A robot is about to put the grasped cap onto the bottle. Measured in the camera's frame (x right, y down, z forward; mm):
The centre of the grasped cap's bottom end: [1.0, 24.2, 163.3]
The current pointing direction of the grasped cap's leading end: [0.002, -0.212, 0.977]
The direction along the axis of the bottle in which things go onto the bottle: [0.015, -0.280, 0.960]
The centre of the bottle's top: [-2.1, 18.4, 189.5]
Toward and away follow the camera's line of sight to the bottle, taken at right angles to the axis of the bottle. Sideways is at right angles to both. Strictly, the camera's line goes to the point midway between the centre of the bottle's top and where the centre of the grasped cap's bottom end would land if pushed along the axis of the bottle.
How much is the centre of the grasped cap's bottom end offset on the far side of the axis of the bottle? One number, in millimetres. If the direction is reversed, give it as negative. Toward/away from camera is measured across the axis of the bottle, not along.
-1.9
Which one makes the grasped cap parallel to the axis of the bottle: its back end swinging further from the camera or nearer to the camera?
further
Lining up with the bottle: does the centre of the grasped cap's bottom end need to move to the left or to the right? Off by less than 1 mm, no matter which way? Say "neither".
left
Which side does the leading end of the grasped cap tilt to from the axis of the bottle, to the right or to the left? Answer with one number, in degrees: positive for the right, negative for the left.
-1
